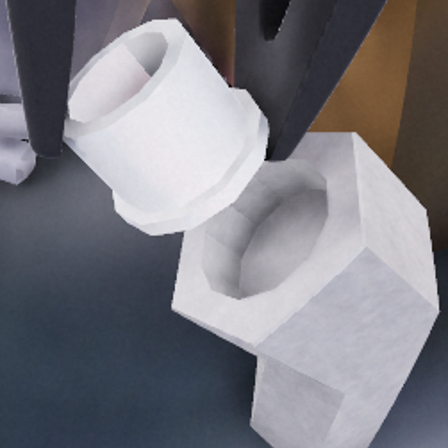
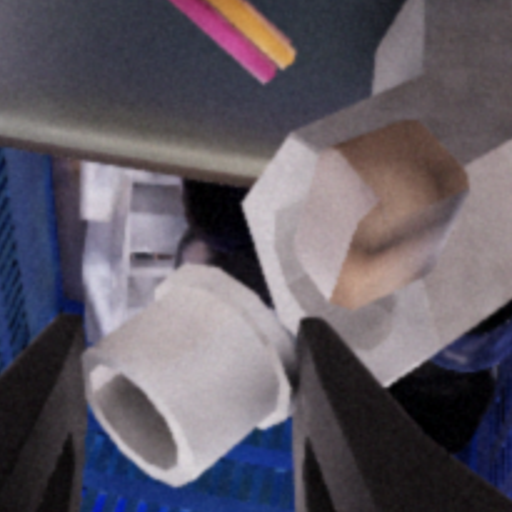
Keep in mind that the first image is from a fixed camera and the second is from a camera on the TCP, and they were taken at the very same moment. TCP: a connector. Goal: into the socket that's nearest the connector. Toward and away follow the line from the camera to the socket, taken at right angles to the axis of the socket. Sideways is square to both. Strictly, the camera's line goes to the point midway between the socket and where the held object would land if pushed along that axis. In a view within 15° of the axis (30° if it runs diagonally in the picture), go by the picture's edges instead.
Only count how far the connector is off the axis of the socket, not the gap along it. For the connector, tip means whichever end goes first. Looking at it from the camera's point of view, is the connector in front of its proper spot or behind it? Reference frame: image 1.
front
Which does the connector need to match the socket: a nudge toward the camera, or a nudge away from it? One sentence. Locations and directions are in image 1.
It needs a nudge away from the camera.
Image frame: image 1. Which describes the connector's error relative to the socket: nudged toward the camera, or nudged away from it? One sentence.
It's nudged toward the camera.
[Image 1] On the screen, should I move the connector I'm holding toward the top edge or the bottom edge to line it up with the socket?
bottom
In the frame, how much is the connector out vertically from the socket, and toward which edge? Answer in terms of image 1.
1 mm, toward the top edge
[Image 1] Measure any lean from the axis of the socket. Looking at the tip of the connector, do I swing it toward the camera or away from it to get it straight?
Toward
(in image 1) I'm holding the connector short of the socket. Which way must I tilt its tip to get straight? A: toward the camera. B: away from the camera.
A
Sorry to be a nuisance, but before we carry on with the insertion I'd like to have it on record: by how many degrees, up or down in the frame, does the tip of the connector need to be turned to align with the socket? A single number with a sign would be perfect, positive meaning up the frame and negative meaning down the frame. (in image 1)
+8.7°
